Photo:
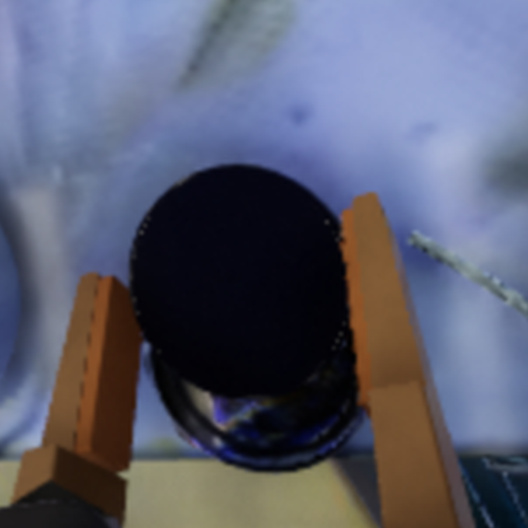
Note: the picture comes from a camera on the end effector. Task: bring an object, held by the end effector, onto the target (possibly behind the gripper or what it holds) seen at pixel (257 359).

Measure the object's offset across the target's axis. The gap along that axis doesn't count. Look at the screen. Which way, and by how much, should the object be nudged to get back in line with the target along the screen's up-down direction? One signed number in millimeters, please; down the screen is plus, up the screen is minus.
+16.9 mm
